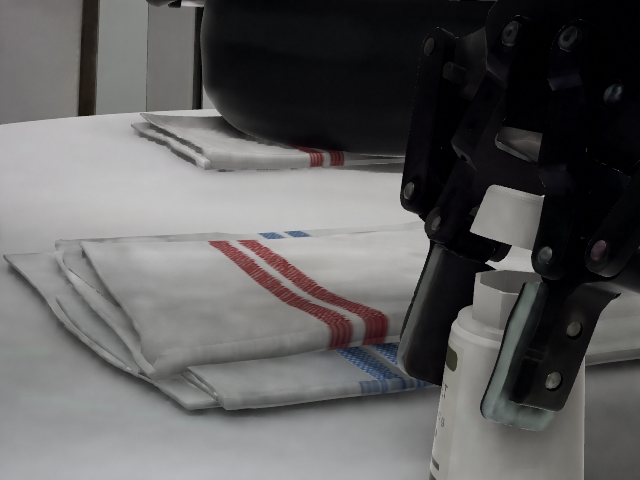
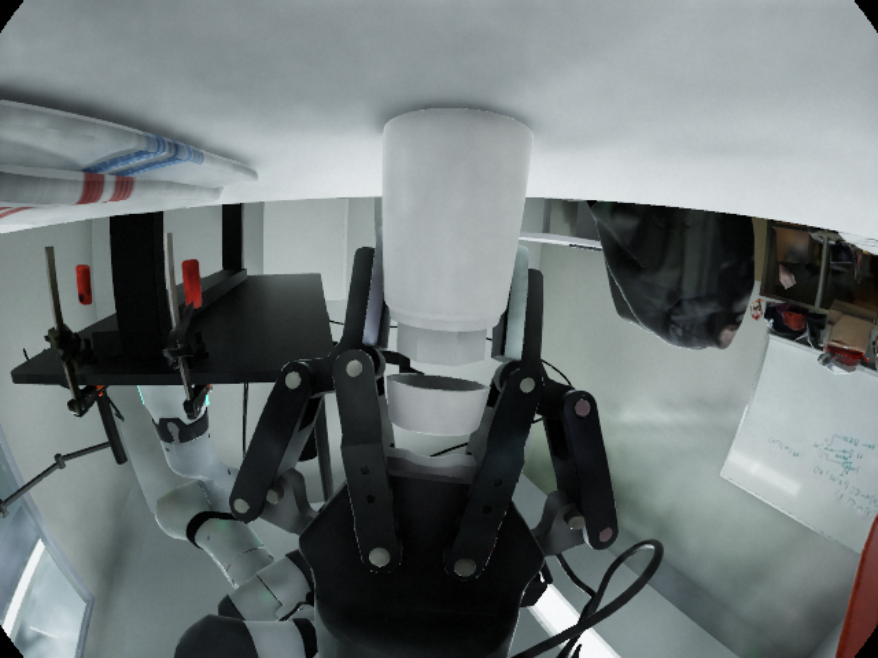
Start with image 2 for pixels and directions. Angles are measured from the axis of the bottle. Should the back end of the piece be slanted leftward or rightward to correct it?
It should be slanted rightward.
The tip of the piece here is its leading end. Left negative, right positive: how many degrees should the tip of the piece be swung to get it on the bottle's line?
-2°
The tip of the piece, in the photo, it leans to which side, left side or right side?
right
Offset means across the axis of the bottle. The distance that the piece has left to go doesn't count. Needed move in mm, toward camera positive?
-1.6 mm
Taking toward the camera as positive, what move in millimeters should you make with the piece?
-1.6 mm
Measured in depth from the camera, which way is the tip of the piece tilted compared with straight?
Away from the camera
